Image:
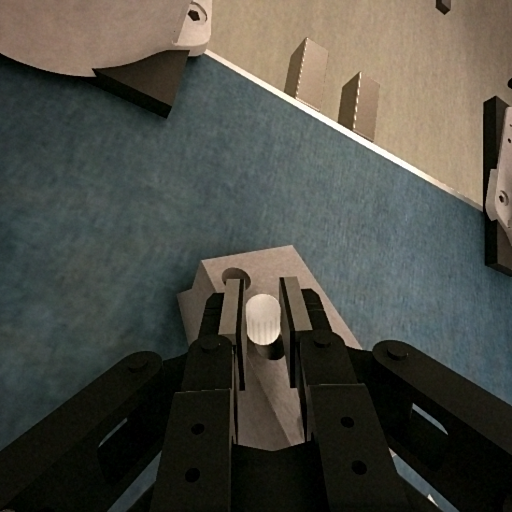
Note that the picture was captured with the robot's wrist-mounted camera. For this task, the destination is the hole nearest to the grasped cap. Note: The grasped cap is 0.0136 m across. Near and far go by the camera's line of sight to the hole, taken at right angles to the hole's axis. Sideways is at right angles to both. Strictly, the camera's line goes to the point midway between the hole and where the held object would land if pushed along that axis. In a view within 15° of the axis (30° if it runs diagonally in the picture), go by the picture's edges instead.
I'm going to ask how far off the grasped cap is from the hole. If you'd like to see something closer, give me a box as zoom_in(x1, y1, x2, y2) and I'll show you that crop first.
zoom_in(200, 310, 300, 410)
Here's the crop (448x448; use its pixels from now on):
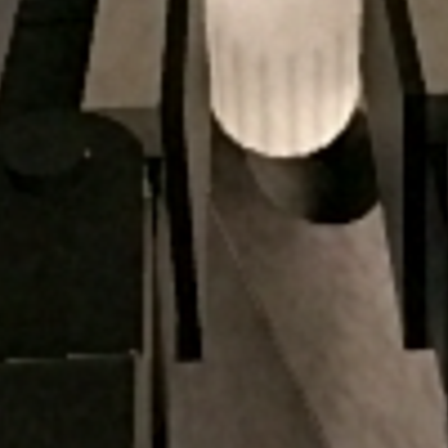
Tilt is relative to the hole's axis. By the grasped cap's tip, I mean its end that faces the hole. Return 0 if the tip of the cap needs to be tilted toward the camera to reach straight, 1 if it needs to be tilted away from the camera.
0
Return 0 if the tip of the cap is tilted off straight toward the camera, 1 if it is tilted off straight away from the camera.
1
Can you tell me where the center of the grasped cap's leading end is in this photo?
(283, 96)
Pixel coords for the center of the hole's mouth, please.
(318, 153)
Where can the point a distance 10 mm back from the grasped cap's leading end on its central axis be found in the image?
(282, 38)
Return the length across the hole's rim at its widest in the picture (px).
156
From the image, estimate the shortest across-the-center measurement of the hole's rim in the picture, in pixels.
126
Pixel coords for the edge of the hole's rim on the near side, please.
(282, 209)
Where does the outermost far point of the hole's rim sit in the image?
(351, 101)
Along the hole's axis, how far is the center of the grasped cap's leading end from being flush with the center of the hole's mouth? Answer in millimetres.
4.3 mm
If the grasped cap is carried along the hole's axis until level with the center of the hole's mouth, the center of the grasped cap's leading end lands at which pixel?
(269, 119)
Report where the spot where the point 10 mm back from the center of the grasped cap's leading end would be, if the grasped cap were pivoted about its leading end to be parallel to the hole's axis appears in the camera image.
(319, 40)
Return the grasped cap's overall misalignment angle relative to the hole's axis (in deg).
19
